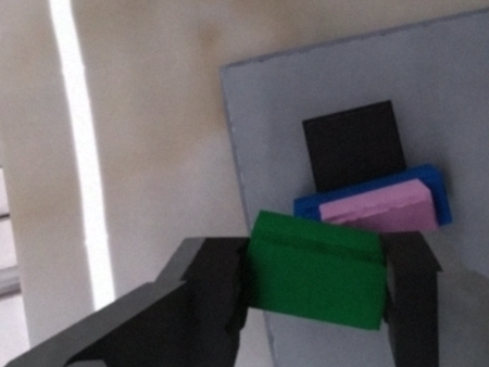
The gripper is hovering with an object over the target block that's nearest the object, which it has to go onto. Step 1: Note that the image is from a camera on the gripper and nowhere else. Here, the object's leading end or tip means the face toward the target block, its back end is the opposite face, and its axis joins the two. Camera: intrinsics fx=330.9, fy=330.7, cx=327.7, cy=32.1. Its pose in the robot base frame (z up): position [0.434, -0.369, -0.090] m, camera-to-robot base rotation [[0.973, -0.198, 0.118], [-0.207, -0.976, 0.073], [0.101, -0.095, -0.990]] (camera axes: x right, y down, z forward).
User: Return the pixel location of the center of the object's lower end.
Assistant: (315, 254)
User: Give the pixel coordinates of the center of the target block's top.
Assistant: (385, 236)
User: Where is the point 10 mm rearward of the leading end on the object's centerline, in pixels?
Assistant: (315, 281)
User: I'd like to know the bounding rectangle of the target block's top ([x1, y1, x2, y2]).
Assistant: [326, 197, 441, 278]
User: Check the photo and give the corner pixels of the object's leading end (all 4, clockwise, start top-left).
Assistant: (259, 209), (384, 234), (372, 300), (245, 275)
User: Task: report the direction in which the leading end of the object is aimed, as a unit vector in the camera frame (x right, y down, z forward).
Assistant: [-0.04, 0.08, 1.00]
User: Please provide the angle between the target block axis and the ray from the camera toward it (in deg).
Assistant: 30
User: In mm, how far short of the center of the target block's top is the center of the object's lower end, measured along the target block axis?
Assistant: 7 mm
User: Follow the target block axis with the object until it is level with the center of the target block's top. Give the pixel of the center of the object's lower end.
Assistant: (314, 240)
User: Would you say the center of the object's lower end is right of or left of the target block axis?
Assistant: left
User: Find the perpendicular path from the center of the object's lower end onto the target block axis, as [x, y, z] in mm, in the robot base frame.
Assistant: [19.2, -4.1, 0.0]
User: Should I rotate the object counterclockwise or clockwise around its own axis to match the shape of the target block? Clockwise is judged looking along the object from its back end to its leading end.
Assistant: counterclockwise
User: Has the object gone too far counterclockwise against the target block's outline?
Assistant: No
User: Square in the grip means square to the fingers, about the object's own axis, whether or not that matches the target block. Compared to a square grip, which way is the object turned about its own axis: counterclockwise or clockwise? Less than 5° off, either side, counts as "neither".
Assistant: clockwise
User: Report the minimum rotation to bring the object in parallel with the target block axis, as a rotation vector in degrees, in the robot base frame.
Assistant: [0, 4, 0]
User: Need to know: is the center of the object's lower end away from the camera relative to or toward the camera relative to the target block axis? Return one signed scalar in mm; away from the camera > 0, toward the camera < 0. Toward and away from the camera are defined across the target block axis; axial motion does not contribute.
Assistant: -6
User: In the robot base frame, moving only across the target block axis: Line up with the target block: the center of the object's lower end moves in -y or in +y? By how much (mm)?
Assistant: 4 mm -y
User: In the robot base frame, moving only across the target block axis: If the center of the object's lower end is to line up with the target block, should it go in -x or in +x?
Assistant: +x
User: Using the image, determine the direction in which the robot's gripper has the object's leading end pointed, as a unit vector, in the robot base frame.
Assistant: [0.06, 0.00, -1.00]
